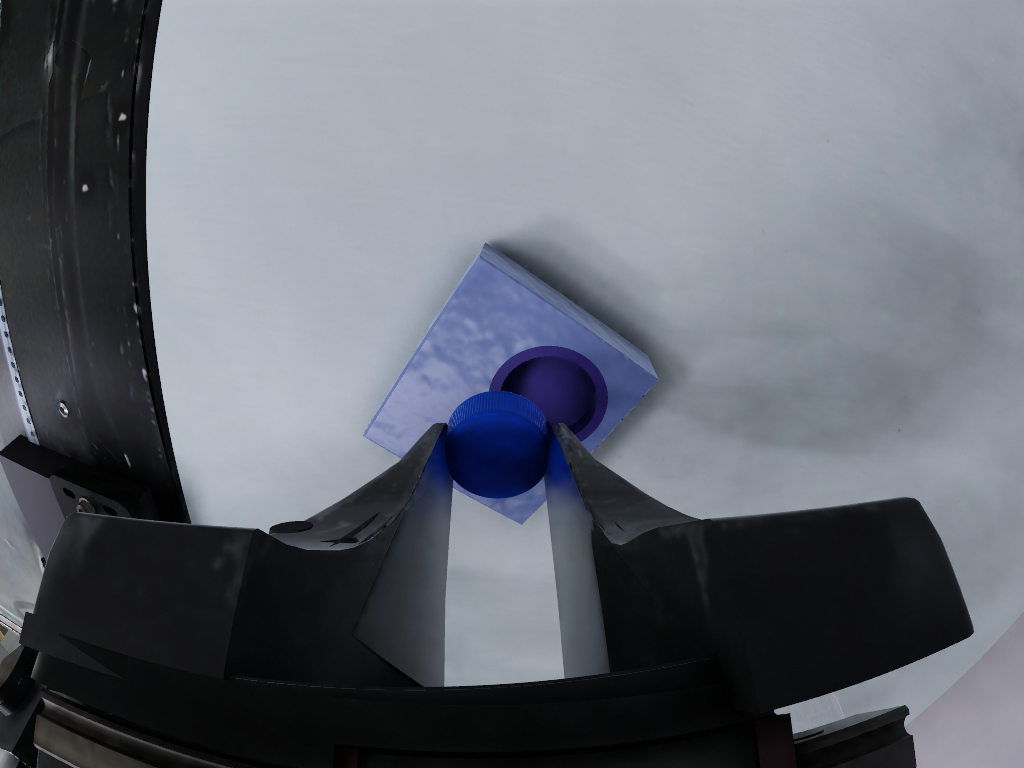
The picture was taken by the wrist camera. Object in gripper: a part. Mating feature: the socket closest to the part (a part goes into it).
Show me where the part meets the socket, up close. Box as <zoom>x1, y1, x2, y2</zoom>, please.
<zoom>350, 280, 680, 610</zoom>
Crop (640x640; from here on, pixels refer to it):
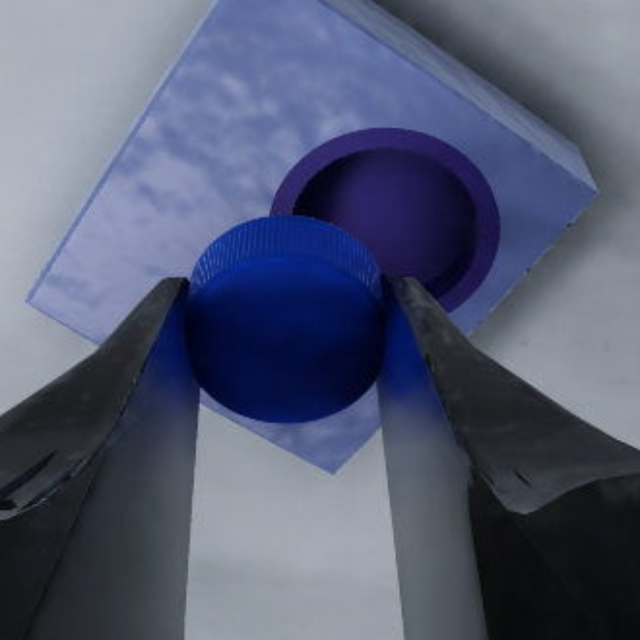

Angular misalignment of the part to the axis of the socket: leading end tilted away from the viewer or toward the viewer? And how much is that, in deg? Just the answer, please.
0°

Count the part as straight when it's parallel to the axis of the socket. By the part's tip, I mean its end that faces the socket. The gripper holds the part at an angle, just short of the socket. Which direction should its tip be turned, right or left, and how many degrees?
Right, 3 degrees

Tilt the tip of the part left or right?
Right
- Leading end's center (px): (286, 302)
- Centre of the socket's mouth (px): (384, 235)
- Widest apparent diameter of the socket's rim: 190 px
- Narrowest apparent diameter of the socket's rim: 165 px
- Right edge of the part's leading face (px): (385, 303)
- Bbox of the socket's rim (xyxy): [289, 148, 478, 314]
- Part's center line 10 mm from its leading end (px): (285, 339)
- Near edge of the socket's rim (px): (389, 148)
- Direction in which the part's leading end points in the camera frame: [-0.01, -0.45, 0.89]
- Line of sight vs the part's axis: 33°

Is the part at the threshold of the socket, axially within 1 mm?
No
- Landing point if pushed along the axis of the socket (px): (295, 229)
